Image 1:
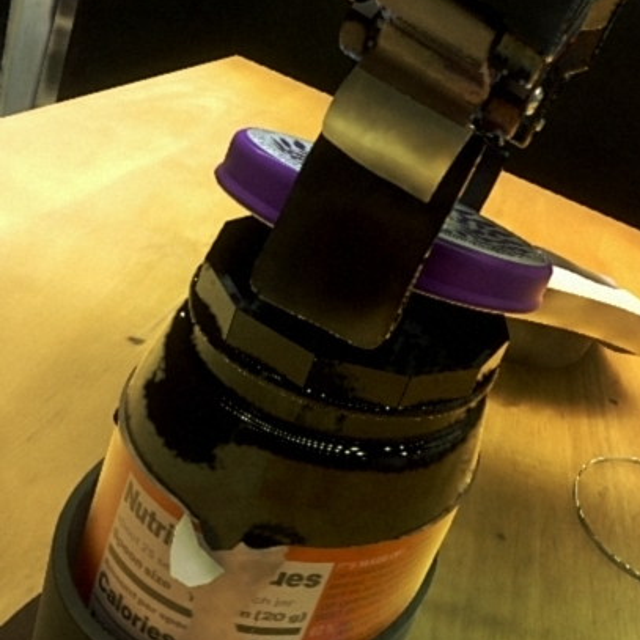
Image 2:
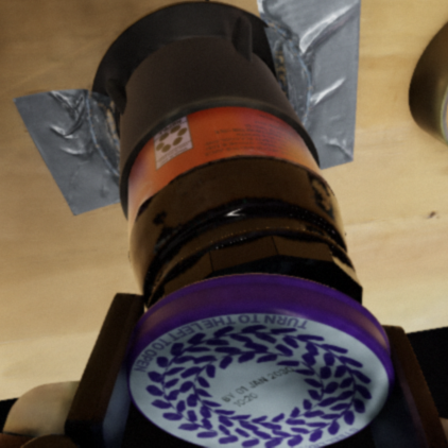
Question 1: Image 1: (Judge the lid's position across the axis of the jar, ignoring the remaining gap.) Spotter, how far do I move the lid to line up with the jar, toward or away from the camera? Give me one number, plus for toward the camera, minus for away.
+3 mm
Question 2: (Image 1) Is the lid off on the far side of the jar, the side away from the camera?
Yes
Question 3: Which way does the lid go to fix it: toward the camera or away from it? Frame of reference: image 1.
Toward the camera, 3 mm.
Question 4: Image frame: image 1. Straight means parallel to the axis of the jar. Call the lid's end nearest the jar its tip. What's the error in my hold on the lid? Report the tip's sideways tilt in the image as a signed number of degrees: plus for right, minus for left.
-3°
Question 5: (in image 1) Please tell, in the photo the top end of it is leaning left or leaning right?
right
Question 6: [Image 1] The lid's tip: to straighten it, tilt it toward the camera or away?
Away, by 13°.
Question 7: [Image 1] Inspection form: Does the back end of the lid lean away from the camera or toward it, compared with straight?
The back end leans 13° away from the camera.
